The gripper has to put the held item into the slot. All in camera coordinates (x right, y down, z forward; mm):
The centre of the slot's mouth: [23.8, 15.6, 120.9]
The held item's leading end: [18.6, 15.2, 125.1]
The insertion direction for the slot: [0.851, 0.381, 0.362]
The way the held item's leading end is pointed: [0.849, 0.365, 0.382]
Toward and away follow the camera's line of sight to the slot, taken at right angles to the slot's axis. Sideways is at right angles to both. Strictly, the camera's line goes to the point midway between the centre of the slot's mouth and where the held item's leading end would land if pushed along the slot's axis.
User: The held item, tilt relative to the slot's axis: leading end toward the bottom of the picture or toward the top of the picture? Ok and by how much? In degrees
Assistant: up, 1°

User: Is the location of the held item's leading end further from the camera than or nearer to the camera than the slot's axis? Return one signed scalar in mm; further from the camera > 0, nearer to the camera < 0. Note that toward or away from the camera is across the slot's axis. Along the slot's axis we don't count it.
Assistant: +6

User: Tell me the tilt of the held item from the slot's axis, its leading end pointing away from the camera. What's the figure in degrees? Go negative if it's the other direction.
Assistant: +1

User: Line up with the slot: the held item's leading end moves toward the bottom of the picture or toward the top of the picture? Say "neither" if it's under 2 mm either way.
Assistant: neither
